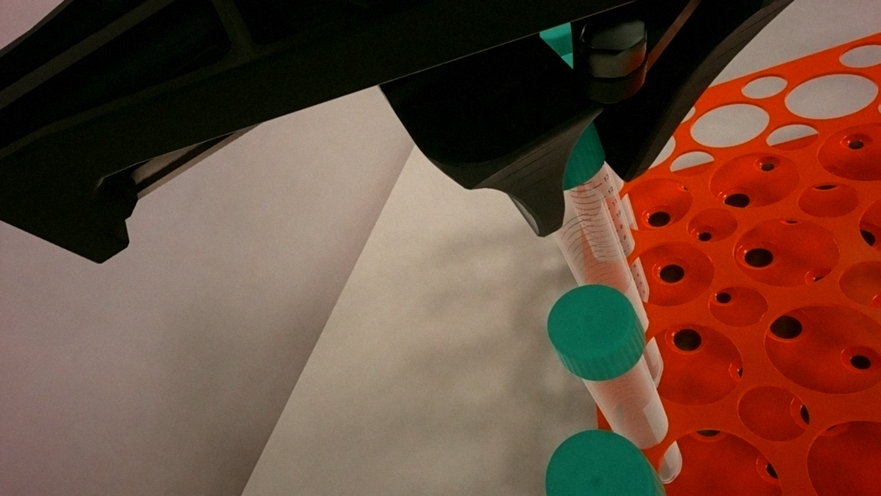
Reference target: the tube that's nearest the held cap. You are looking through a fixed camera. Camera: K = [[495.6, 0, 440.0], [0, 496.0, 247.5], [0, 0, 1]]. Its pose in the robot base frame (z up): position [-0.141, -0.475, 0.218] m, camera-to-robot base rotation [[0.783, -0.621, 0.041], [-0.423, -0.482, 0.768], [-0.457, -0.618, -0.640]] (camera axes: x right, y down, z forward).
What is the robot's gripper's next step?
Tilt the held cap's upper end 2.5° left and 4.7° towards the camera, pivoting on its leading end. Move the held cap 2.0 mm left and 4.3 mm towards the camera. Then slide it straight on.

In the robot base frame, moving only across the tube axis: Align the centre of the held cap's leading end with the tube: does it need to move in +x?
No

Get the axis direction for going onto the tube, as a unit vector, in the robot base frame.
[0.00, 0.00, -1.00]

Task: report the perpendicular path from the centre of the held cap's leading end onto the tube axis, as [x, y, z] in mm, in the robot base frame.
[-3.6, -3.1, 0.0]
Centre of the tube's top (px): (574, 208)
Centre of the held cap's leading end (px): (565, 167)
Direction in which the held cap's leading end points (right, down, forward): [0.42, 0.69, 0.59]
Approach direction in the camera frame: [0.46, 0.62, 0.64]
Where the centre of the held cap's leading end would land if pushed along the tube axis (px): (577, 196)
